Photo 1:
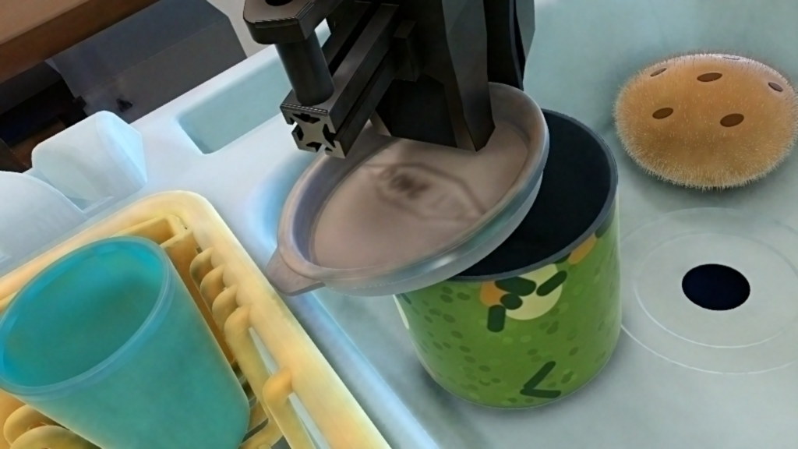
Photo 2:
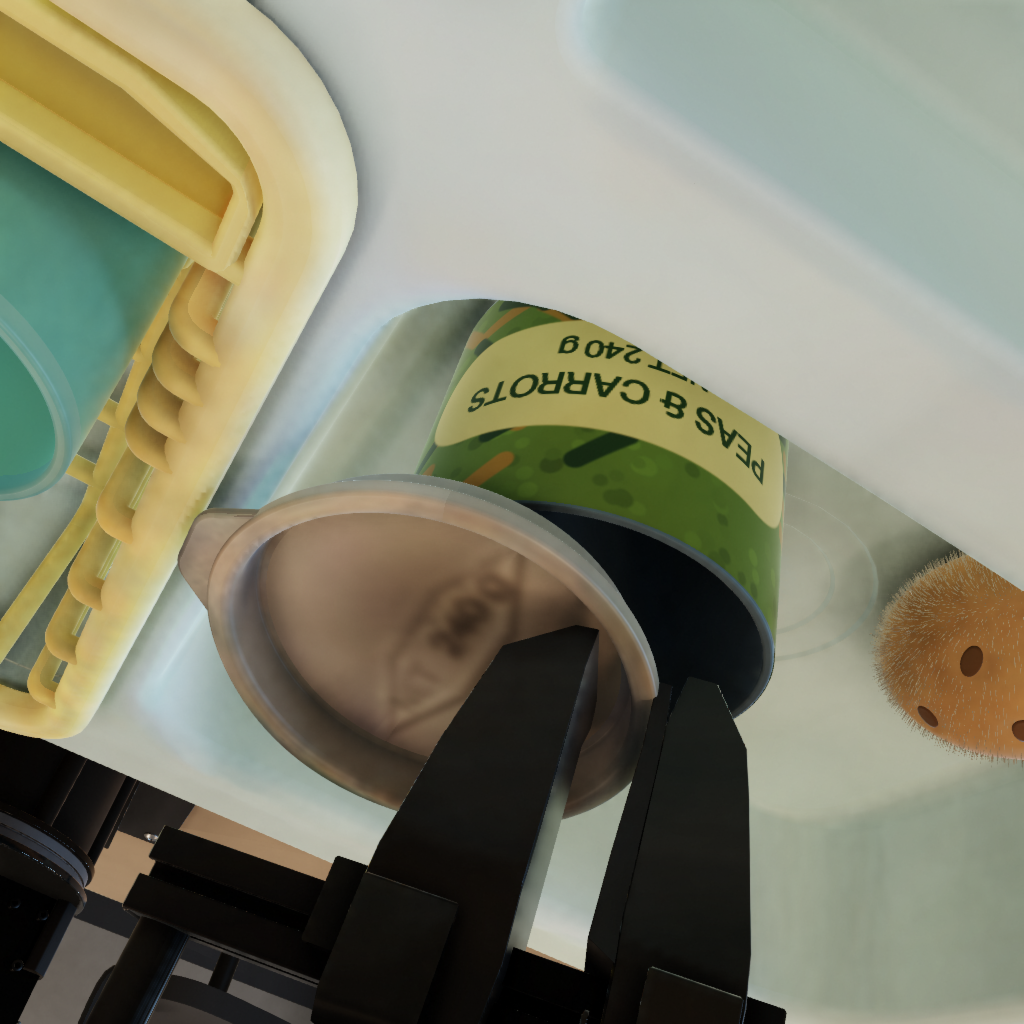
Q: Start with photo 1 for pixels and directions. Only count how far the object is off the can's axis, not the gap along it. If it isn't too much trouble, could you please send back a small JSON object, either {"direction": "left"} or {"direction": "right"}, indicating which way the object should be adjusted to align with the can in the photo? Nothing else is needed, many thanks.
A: {"direction": "right"}
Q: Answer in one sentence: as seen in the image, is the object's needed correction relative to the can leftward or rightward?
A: Its needed correction is rightward.
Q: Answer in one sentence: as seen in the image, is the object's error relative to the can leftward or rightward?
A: Its error is leftward.
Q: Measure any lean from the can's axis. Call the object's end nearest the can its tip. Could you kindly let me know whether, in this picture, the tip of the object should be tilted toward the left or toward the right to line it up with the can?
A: The tip should be tilted toward the left.
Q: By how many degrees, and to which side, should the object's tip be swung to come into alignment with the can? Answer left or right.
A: 10 degrees, left
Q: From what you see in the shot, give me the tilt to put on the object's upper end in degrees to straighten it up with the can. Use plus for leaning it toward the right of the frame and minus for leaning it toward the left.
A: 10°
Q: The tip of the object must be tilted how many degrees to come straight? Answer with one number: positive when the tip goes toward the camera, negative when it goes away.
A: -6°
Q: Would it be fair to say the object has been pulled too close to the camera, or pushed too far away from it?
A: pulled
